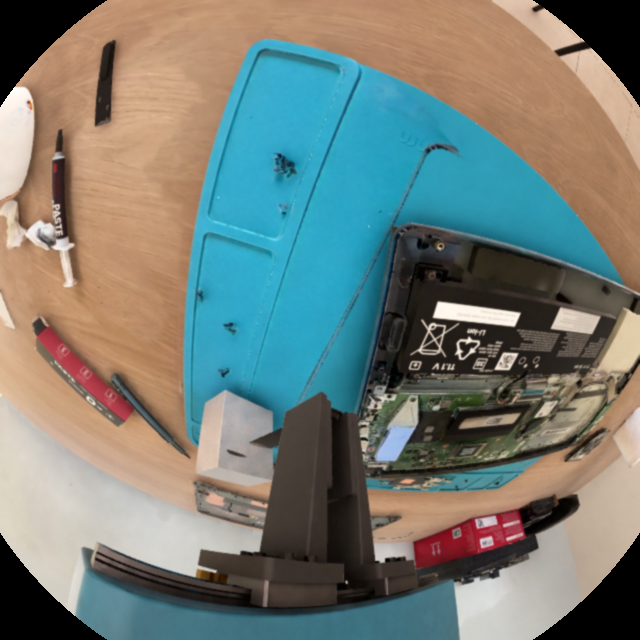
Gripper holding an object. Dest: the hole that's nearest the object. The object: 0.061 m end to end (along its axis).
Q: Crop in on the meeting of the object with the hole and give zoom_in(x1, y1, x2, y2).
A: zoom_in(200, 400, 300, 500)
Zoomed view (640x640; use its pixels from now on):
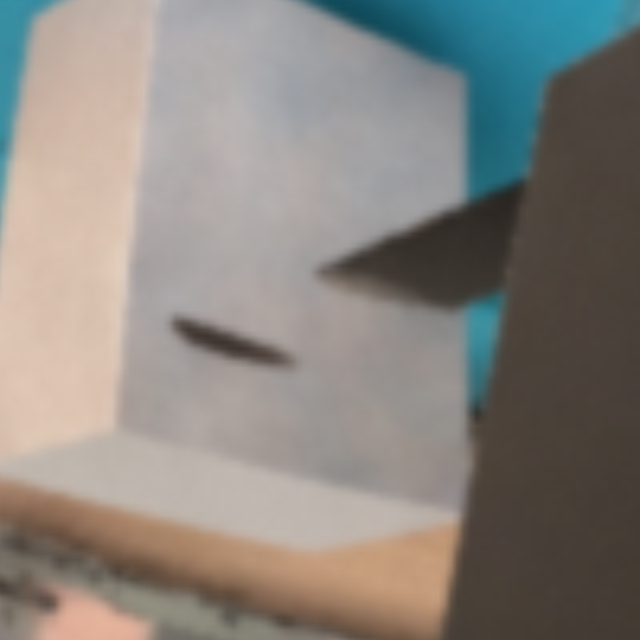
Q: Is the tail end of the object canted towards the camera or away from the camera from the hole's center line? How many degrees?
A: towards, 5°
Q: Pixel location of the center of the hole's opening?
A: [235, 346]
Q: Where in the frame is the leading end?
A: [376, 296]
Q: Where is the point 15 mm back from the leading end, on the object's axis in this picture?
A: [476, 256]
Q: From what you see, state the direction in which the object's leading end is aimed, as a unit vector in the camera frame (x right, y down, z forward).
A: [-0.72, 0.54, 0.44]
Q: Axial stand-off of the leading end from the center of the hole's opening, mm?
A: 25.1 mm
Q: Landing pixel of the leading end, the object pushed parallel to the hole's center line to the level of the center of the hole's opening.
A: [221, 350]
